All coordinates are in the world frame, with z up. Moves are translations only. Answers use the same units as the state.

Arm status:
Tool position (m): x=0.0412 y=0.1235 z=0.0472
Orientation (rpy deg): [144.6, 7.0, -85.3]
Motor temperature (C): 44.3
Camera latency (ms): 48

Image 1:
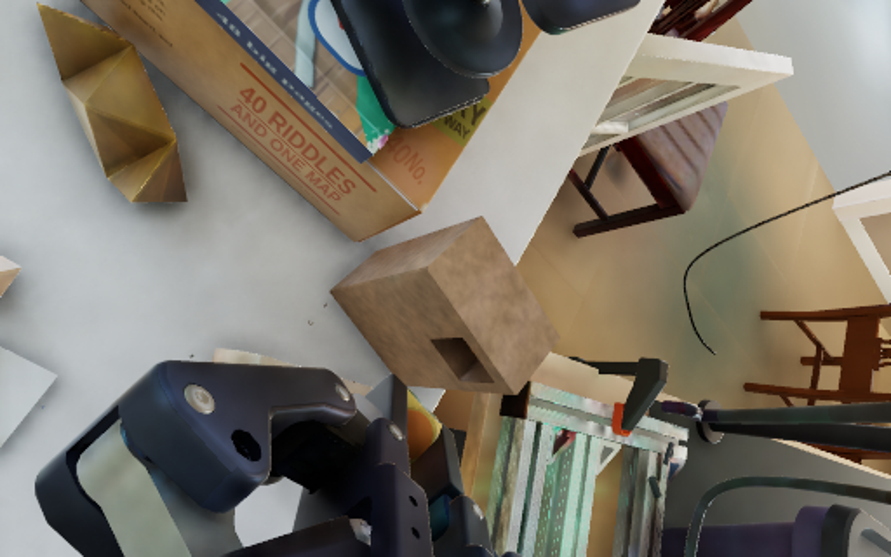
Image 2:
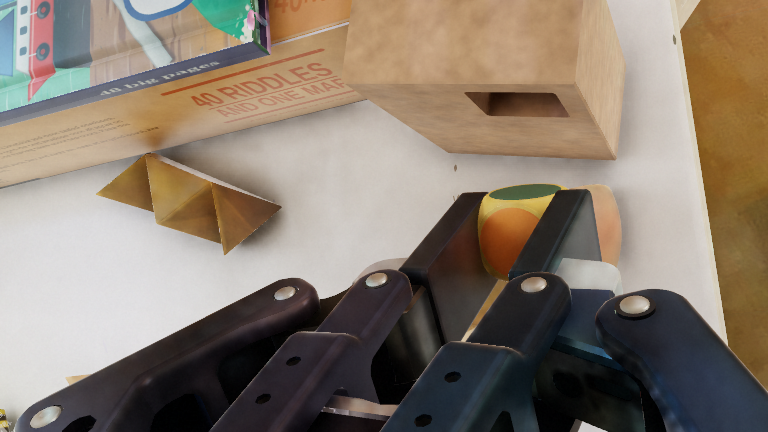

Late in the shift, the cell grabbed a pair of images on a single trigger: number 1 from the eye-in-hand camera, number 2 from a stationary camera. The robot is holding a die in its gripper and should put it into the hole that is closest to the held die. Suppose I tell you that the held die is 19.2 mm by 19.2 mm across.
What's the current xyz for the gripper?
x=0.0412 y=0.1235 z=0.0472

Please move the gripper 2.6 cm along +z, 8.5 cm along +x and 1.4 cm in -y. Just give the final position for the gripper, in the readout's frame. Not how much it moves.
x=0.1262 y=0.1095 z=0.0732
